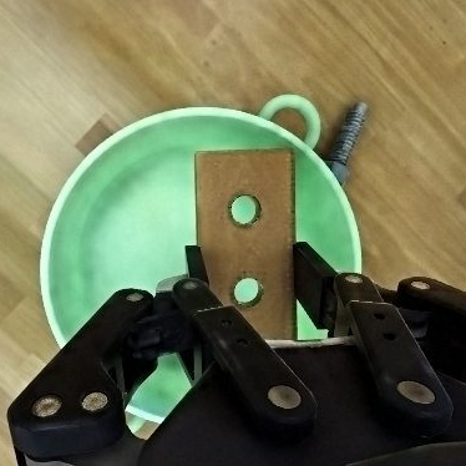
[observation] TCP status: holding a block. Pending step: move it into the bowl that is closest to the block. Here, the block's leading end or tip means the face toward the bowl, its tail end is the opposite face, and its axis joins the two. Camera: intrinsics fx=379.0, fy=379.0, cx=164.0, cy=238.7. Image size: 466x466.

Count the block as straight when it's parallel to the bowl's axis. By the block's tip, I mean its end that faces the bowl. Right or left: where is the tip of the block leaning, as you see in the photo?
right
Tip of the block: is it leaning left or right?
Right.
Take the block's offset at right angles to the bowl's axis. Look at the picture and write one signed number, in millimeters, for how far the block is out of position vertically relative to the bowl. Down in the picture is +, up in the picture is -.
-11.7 mm
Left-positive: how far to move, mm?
16.4 mm
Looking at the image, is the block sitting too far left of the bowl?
No
